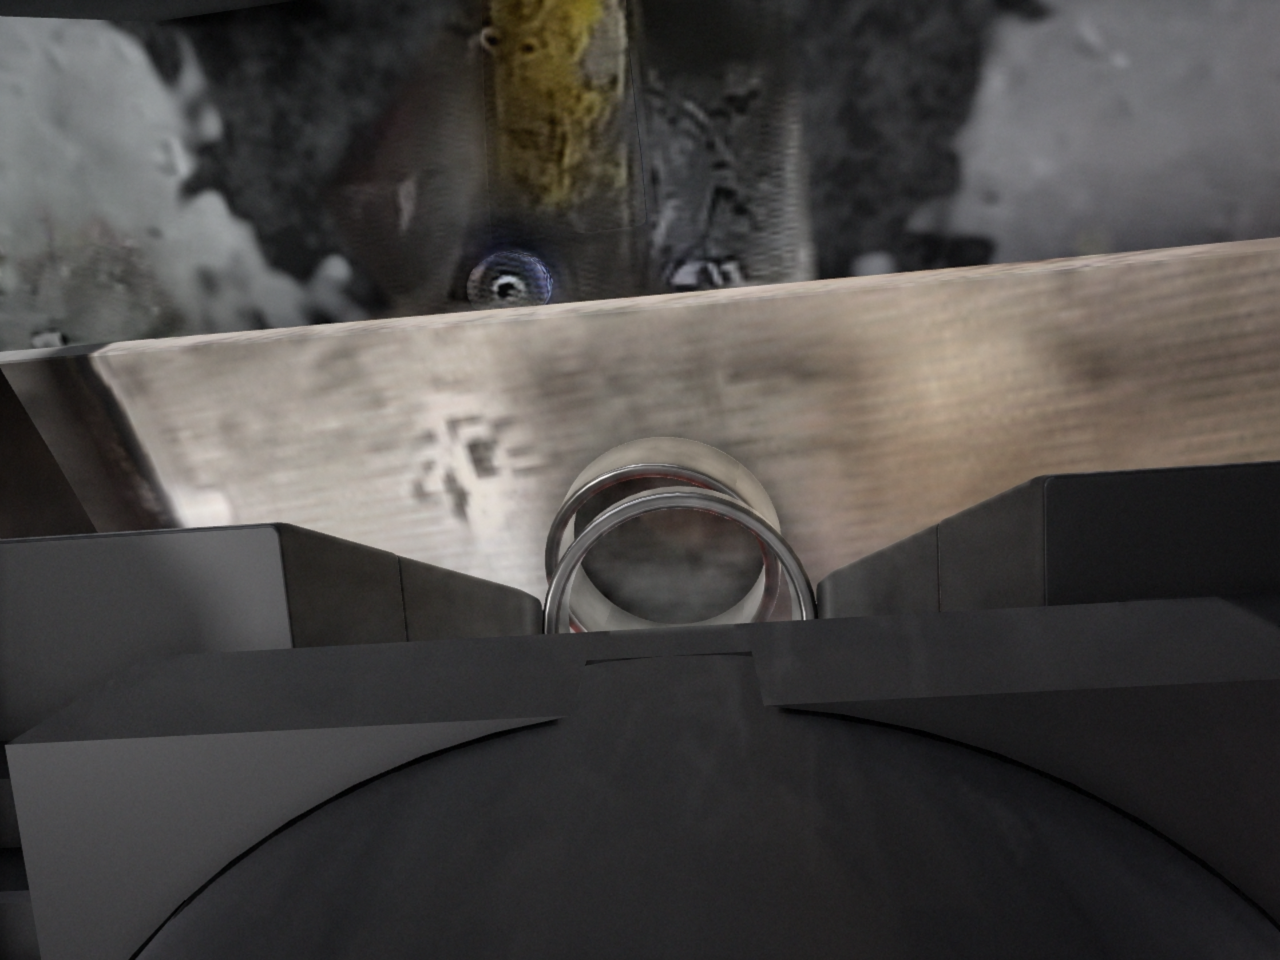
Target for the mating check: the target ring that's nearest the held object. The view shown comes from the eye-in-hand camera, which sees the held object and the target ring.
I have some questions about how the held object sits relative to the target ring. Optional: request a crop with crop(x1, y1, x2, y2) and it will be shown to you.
crop(450, 290, 1000, 840)
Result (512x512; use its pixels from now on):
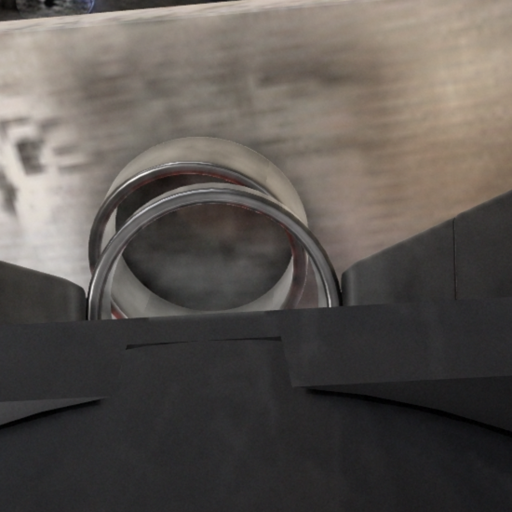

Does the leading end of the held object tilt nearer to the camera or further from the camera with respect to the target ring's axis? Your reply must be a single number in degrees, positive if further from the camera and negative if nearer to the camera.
21

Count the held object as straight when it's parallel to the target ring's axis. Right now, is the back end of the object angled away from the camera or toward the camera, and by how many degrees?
Toward the camera, 21 degrees

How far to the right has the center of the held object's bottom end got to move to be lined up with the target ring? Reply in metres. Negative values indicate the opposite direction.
-0.004

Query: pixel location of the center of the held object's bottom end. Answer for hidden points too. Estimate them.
[214, 301]

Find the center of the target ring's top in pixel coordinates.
[195, 264]

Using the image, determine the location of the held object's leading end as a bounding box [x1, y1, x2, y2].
[95, 182, 333, 418]

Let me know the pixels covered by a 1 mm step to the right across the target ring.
5.8

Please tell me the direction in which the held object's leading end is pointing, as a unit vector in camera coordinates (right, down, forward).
[0.04, -0.06, 1.00]

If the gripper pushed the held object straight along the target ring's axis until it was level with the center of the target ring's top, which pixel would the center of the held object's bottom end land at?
[221, 266]
